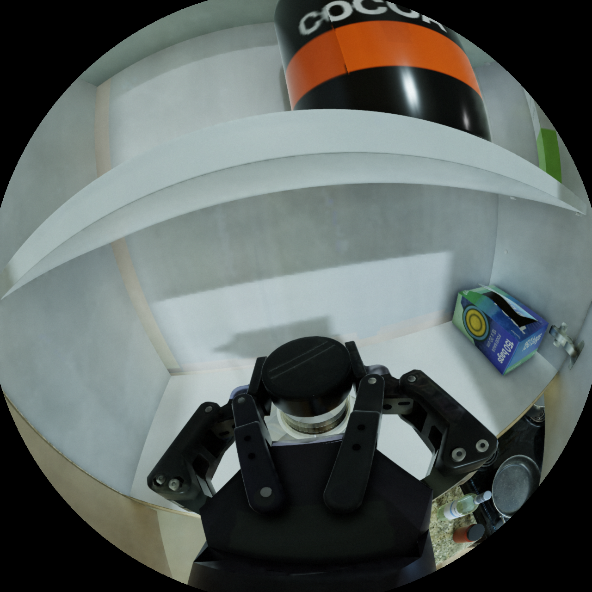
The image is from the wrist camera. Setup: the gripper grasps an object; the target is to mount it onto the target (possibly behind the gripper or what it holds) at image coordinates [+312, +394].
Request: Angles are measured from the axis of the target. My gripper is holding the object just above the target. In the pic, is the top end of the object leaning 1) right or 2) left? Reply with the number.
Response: 2

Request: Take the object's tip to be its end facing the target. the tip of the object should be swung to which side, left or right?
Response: left

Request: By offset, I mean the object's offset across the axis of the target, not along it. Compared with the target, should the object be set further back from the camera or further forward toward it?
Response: Further forward

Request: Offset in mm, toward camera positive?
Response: -2.5 mm

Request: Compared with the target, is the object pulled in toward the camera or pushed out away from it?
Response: Pushed out

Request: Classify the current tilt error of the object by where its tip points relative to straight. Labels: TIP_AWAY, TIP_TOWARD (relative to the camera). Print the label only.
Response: TIP_TOWARD
